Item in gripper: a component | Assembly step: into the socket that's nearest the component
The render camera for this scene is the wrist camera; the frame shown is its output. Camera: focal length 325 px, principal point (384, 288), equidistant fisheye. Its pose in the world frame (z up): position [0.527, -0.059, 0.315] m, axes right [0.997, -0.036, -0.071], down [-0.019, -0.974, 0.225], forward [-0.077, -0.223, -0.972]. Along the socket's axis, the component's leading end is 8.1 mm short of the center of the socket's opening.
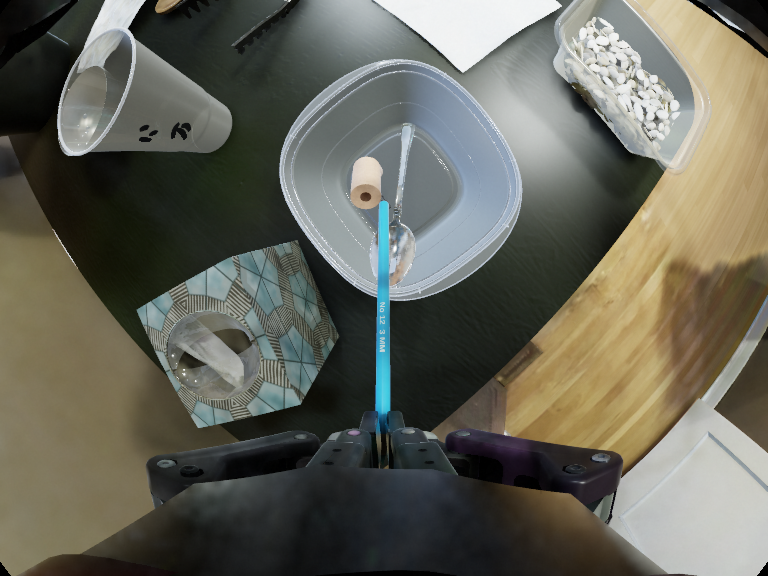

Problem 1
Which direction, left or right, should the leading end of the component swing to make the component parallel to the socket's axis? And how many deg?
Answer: 1° left
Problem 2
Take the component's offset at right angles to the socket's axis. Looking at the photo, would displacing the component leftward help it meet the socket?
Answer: Yes
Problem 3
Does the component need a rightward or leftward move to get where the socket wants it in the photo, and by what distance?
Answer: Leftward, 13.5 mm
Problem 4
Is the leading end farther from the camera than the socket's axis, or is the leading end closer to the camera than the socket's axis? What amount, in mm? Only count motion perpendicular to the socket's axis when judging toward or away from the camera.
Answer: 0.9 mm farther
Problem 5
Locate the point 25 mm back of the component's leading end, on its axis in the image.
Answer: (383, 227)
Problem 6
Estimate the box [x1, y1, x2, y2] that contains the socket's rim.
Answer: [360, 192, 371, 201]
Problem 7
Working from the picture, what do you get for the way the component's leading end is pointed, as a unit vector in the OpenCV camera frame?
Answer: [0.00, -0.82, 0.57]
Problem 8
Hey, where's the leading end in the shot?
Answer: (383, 203)
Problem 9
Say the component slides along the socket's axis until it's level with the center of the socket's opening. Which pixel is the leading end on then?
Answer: (383, 197)
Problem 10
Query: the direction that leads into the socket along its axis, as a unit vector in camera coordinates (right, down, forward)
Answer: [-0.02, -0.76, 0.65]
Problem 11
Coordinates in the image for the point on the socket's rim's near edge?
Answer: (365, 192)
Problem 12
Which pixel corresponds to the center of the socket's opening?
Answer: (365, 196)
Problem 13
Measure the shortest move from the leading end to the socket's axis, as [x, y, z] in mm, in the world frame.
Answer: [-13.4, 1.1, 1.9]
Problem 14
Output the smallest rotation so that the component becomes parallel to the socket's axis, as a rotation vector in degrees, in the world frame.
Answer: [-5, 1, 1]
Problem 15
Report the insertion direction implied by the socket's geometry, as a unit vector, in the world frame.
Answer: [-0.06, 0.60, -0.80]
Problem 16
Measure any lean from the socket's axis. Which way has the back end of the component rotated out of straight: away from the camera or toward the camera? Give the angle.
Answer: Away from the camera, 5°
